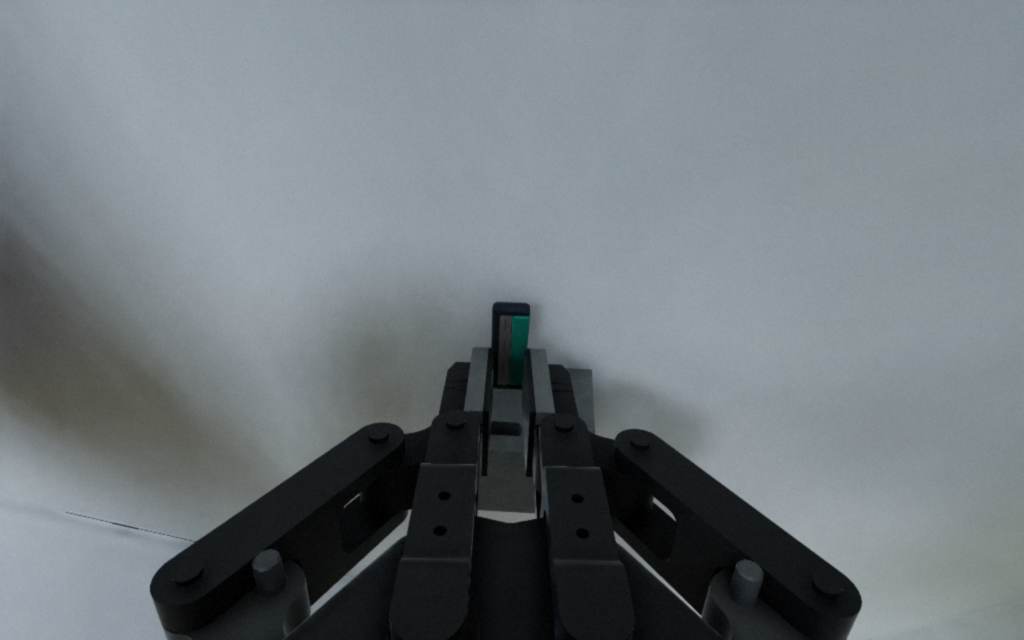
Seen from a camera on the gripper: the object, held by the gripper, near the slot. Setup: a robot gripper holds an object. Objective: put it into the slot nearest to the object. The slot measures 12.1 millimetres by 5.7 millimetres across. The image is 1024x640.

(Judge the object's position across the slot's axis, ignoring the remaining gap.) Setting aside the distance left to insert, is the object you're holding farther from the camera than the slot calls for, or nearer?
Farther
